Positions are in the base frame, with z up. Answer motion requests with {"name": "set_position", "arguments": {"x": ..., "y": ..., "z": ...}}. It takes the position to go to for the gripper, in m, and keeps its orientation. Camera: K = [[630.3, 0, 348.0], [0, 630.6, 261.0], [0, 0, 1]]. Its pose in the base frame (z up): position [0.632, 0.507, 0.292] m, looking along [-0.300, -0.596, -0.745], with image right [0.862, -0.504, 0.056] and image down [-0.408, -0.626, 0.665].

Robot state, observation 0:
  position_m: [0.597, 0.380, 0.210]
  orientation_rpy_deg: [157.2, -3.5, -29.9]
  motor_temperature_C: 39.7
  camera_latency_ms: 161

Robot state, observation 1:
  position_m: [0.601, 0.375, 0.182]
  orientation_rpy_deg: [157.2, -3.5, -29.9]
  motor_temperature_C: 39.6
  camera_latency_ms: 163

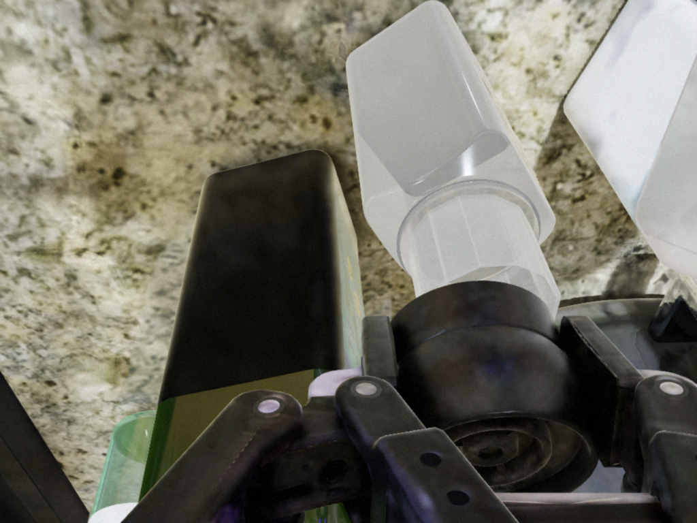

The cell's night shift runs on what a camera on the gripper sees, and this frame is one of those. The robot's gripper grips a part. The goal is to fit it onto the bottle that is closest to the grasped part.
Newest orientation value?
[157.2, -3.5, -29.9]

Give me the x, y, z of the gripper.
[0.601, 0.375, 0.182]

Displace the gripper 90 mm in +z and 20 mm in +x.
{"name": "set_position", "arguments": {"x": 0.621, "y": 0.375, "z": 0.272}}
